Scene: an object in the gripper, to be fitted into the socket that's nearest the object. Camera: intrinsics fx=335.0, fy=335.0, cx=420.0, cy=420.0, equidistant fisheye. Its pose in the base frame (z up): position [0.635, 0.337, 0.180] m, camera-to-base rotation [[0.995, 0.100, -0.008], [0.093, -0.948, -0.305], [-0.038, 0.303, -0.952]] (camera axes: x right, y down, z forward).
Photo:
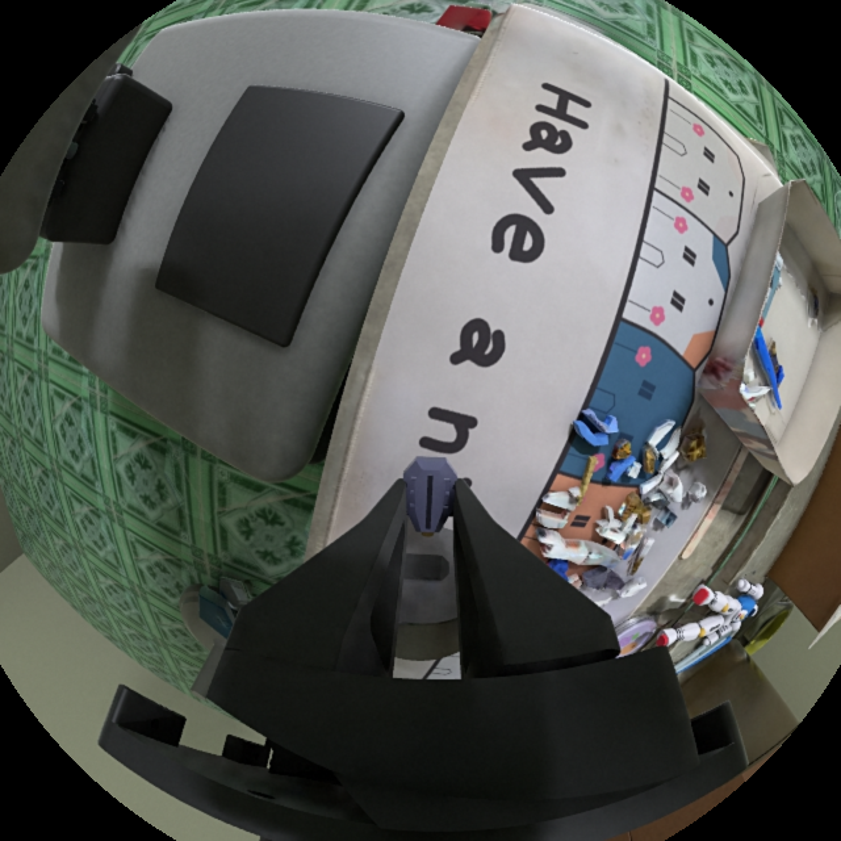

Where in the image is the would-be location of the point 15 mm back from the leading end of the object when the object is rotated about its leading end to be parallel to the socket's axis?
[429, 498]

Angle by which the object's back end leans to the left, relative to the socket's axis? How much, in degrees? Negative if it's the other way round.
0

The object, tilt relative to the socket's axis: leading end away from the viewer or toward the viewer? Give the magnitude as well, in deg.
5 degrees toward

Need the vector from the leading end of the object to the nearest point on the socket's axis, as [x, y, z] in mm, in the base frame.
[-1.9, -0.1, -2.7]

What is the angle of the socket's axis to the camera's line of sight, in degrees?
47

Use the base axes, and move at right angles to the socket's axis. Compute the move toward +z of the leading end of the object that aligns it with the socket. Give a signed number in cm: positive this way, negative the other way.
-0.27

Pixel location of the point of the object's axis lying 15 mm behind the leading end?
[429, 496]

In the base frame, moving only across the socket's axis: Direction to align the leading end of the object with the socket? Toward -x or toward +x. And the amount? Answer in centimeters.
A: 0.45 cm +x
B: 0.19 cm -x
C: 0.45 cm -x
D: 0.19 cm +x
B

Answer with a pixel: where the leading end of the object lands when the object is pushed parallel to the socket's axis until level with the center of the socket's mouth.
[425, 571]

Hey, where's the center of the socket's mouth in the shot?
[421, 566]

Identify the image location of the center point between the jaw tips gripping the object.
[430, 491]

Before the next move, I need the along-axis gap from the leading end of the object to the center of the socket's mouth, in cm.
1.90

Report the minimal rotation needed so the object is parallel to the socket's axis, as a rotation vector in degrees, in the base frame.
[5, 0, 0]

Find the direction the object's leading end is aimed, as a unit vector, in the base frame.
[0.06, -0.99, 0.09]

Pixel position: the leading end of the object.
[427, 533]

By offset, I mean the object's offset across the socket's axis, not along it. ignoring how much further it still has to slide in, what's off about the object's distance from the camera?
it's too close

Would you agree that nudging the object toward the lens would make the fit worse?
Yes

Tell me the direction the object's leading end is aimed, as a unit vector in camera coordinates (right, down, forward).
[-0.03, 0.97, 0.22]

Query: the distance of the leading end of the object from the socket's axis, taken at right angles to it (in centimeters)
0.33
